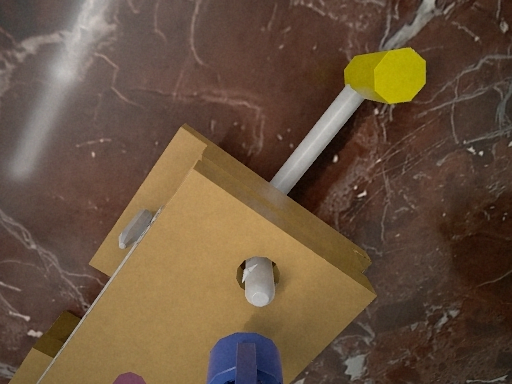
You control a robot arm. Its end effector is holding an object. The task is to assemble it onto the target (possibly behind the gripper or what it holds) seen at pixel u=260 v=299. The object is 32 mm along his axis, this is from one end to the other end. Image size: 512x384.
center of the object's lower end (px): (245, 357)
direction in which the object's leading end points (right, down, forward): [-0.02, -0.41, 0.91]
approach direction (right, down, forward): [-0.01, -0.32, 0.95]
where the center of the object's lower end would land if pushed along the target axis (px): (245, 348)
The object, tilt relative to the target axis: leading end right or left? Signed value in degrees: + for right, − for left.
0
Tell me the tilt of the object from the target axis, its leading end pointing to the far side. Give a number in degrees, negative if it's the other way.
-5
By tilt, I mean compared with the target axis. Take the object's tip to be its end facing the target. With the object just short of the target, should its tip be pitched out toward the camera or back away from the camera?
Back away from the camera
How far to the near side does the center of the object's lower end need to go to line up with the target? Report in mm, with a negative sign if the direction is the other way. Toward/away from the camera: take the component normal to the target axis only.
18.0
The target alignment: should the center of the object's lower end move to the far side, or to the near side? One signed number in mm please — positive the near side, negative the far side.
18.0
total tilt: 5°
